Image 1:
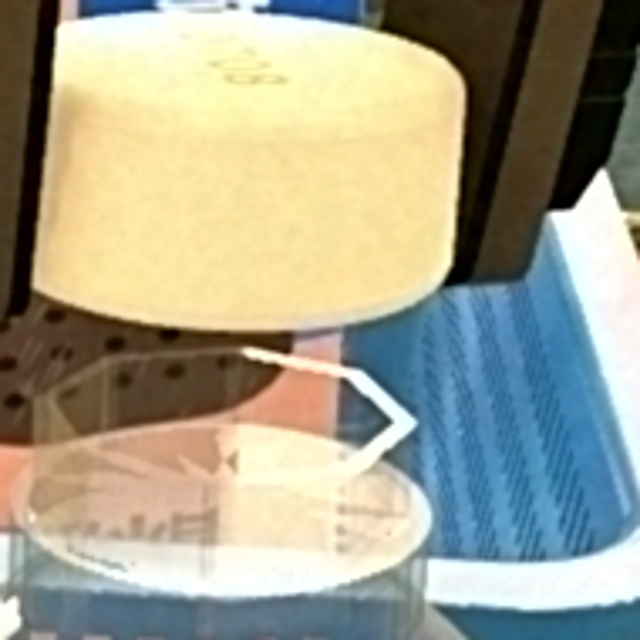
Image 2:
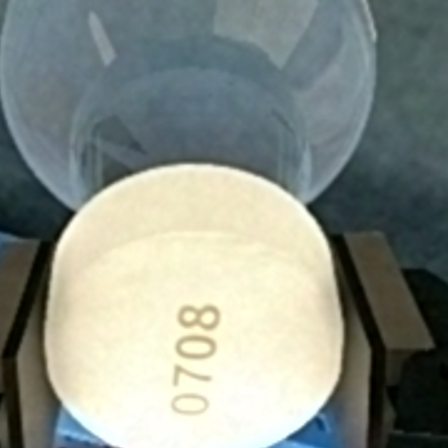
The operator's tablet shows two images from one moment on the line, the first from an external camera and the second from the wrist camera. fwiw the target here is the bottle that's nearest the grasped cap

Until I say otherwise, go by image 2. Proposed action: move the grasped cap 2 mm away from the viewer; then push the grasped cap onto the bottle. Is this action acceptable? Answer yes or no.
No. That move goes the wrong way. Shift the grasped cap 2 mm toward the viewer. Then push it straight on.
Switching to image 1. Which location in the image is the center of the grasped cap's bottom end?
x=221, y=260
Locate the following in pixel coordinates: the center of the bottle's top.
x=223, y=410
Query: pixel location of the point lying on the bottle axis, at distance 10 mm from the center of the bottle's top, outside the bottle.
x=229, y=292
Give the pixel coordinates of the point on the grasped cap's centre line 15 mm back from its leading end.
x=230, y=76
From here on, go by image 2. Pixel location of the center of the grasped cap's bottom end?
x=192, y=276
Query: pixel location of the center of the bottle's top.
x=191, y=207
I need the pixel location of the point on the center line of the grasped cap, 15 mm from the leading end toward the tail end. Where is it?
x=194, y=354
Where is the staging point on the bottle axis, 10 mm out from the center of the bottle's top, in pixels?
x=193, y=252
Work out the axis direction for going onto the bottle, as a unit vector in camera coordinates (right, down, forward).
[-0.01, -0.63, 0.78]
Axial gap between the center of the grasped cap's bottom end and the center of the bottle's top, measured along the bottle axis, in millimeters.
12 mm
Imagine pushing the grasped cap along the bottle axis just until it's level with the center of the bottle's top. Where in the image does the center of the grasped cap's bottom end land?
x=190, y=222
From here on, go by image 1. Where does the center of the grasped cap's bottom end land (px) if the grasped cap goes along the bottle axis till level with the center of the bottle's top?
x=215, y=400
